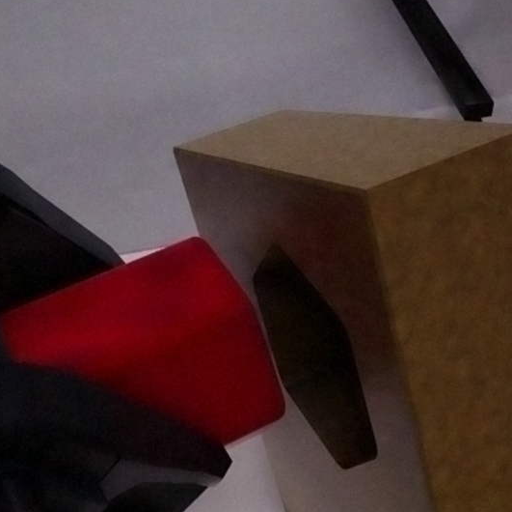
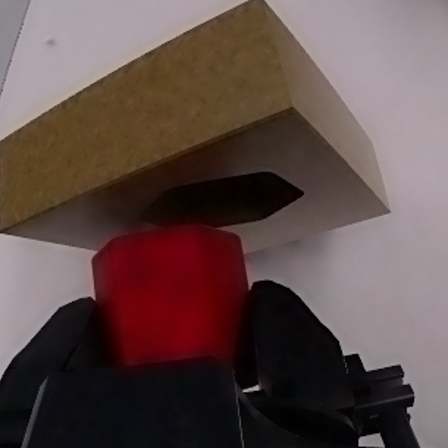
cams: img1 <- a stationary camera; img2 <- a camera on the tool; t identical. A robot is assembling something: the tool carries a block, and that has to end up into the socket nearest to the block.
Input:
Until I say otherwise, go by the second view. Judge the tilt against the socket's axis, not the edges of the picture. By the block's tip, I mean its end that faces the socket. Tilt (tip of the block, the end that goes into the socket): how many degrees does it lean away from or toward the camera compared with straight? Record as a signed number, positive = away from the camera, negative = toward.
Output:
-2°

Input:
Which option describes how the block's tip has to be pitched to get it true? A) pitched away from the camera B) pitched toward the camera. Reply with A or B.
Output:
A

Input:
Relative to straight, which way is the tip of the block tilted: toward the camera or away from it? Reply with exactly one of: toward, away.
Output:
toward

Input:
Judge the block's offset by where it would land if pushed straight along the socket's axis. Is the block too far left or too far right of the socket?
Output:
left

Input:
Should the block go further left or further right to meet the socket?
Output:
right

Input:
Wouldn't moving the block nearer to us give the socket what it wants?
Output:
Yes

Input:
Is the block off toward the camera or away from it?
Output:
away
